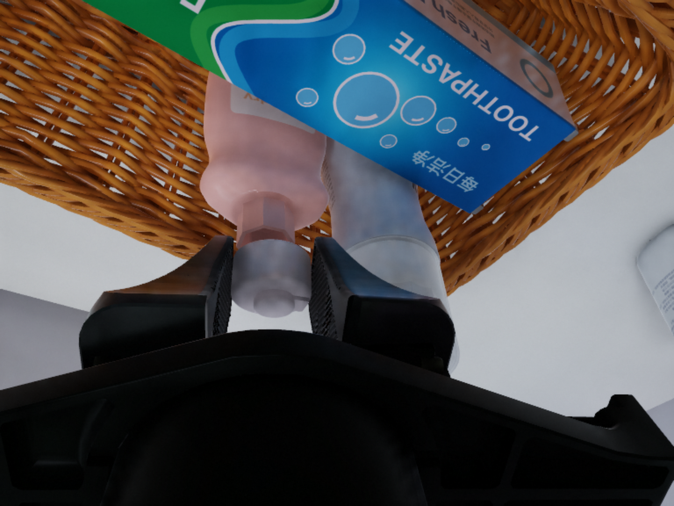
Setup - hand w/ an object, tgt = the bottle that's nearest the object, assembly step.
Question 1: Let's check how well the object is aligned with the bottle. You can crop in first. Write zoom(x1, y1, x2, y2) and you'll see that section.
zoom(210, 160, 370, 320)
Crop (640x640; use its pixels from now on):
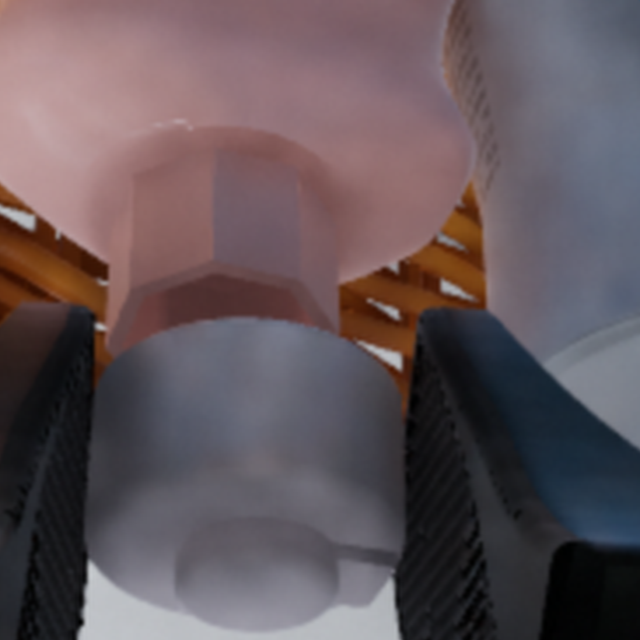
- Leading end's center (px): [248, 397]
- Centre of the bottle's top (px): [222, 340]
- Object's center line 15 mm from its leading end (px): [245, 559]
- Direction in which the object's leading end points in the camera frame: [-0.04, -0.84, 0.54]
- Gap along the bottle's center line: 0.0101 m
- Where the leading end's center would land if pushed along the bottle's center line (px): [248, 307]
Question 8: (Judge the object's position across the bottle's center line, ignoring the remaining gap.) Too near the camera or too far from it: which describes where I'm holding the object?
Too near the camera.
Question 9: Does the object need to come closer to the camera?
No.
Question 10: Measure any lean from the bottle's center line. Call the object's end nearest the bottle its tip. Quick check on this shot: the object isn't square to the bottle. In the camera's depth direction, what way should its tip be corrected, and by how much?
Away from the camera, 8.0°
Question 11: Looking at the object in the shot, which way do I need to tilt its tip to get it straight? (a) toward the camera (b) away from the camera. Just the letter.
b
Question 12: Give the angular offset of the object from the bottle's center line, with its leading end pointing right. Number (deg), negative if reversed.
1.4
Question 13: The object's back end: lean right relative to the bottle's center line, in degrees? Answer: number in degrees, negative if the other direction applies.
-1.4
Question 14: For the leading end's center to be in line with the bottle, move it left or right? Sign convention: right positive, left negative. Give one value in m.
-0.0022
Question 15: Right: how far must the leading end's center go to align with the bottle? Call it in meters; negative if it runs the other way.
-0.0022
